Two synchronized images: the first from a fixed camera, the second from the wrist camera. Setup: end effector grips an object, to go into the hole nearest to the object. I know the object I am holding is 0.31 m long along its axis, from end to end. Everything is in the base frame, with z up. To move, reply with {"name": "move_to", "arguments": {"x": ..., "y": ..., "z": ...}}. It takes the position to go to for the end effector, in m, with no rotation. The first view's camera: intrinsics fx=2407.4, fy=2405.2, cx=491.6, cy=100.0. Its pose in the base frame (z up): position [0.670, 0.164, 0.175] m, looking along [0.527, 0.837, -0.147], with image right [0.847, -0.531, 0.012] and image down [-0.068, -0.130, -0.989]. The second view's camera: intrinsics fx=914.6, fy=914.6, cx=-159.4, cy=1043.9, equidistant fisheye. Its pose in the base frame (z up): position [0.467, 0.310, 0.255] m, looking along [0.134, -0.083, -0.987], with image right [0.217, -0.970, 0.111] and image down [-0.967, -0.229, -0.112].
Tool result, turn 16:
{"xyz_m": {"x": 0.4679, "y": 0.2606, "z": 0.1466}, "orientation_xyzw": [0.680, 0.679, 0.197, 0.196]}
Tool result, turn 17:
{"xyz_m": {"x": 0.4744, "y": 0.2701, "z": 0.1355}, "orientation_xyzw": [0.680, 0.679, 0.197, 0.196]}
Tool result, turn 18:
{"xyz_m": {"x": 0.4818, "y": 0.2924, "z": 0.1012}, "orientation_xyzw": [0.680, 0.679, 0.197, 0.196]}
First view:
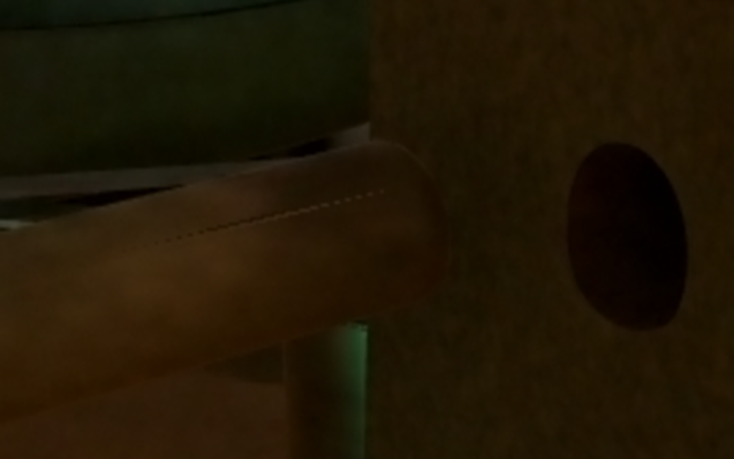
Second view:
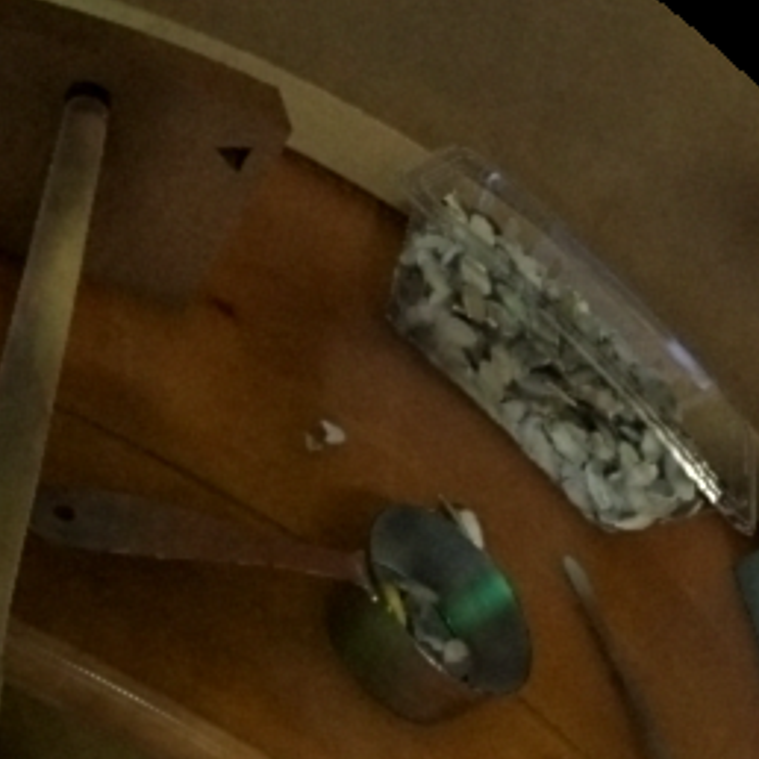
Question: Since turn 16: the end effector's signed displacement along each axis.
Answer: {"x": 0.0139, "y": 0.0318, "z": -0.0454}
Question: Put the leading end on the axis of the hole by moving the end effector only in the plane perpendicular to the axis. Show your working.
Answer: Now at {"x": 0.4818, "y": 0.2924, "z": 0.1012}
Move by {"x": 0.0000, "y": -0.0004, "z": -0.0030}
x: 0.4818 + 0.0000 = 0.4818
y: 0.2924 - 0.0004 = 0.2920
z: 0.1012 - 0.0030 = 0.0982
So: {"name": "move_to", "arguments": {"x": 0.4818, "y": 0.2920, "z": 0.0982}}
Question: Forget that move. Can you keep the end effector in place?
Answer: {"name": "move_to", "arguments": {"x": 0.4818, "y": 0.2924, "z": 0.1012}}
